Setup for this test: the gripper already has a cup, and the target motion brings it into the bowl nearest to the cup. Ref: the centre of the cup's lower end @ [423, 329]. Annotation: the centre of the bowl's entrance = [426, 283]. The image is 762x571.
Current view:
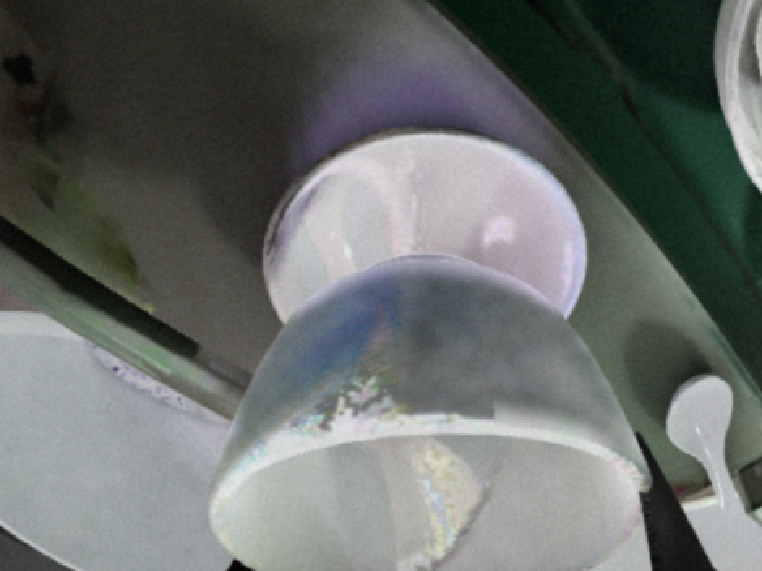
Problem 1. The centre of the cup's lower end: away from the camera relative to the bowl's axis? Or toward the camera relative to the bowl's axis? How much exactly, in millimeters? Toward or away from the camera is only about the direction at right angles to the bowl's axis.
Toward, 9.3 mm
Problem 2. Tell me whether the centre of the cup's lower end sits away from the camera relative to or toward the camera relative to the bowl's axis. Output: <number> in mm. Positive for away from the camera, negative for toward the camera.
-9.3
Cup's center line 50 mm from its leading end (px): [432, 550]
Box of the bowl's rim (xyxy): [270, 138, 578, 385]
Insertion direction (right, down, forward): [-0.02, -0.65, 0.76]
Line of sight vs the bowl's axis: 38°
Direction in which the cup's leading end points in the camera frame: [-0.02, -0.67, 0.74]
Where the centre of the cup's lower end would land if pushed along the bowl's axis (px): [420, 254]
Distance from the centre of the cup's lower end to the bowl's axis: 9.4 mm
